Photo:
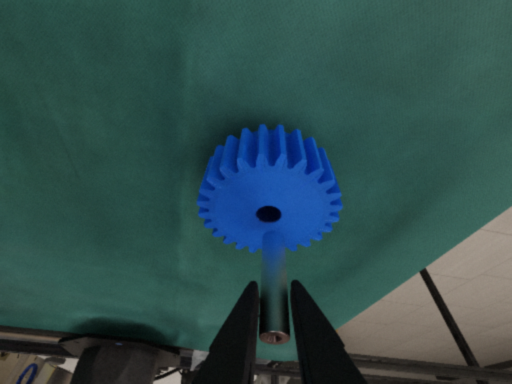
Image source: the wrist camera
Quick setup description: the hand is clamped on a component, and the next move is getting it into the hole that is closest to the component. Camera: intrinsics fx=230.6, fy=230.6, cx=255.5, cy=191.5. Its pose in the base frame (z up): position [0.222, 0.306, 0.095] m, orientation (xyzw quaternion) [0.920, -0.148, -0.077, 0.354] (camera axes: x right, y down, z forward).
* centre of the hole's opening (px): (268,214)
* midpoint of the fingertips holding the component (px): (274,292)
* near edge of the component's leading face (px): (273,229)
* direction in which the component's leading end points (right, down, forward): [0.05, -0.61, 0.79]
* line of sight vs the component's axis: 49°
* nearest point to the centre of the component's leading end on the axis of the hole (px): (268,230)
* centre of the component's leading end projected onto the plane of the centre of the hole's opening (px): (273,222)
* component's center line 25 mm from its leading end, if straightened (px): (274,281)

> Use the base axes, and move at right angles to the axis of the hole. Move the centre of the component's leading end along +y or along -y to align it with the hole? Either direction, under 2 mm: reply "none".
+y

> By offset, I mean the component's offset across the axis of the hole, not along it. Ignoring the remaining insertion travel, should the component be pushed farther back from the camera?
No.

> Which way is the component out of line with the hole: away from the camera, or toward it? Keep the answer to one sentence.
It is out of line away from the camera.

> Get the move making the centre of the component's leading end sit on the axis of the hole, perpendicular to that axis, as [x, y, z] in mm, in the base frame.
[-0.8, 6.7, 0.0]

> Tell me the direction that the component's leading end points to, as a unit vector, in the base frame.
[-0.01, -0.08, -1.00]

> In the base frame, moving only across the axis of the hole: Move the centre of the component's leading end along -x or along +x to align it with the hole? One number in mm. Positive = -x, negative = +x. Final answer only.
0.8
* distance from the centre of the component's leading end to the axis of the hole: 6.7 mm
